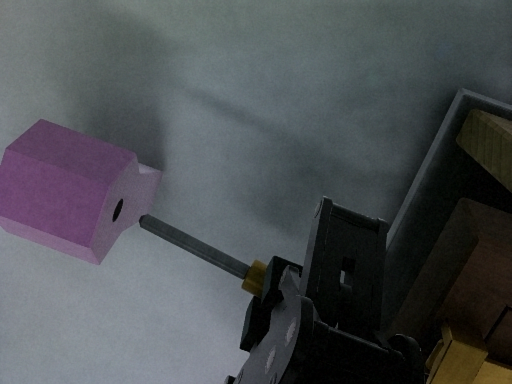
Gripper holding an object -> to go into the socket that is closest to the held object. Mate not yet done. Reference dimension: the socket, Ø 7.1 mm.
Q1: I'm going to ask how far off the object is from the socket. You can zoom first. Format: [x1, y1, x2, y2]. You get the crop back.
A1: [90, 140, 280, 330]
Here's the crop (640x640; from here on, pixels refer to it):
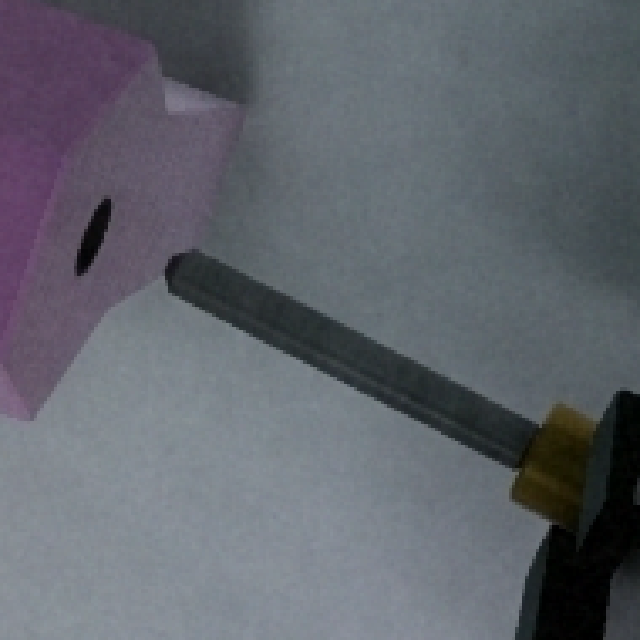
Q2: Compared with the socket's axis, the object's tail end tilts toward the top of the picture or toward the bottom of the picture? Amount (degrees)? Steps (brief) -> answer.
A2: Leading end at (169, 264)
30 mm back along its center line: (446, 406)
If it were straight, that would be at (461, 370)
The difference has a component of 38.4 px toward the bottom of the picture
At about 10.52 px/mm, that's 38.4 / 10.52 = 3.7 mm
Its tail end leans asin(3.7 / 30) = 7° that way, so its leading end points toward the top of the picture
Final answer: down, 7°
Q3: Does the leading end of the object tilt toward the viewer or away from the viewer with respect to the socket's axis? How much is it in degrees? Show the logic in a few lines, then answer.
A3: If it were straight, the object would be seen about 79° from end-on
It's seen about 77° from end-on
Its tail end leans 79 - 77 = 2° toward the viewer, so its leading end points away from the viewer
Final answer: away, 2°
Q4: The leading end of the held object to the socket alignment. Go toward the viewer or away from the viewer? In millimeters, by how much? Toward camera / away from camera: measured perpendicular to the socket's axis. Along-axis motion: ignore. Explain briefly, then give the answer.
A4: Leading end at (169, 264), socket at (93, 237)
Gap along the axis ≈ 8.3 mm
Pushed straight in, it lands at (89, 235)
Its miss has a component of 4.4 px toward the viewer
Scale that way ≈ 2.49 px/mm
Offset = 4.4 / 2.49 = 1.8 mm
Final answer: away, 1.8 mm
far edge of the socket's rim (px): (101, 240)
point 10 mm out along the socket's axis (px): (189, 272)
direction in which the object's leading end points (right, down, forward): [-0.89, -0.45, 0.06]
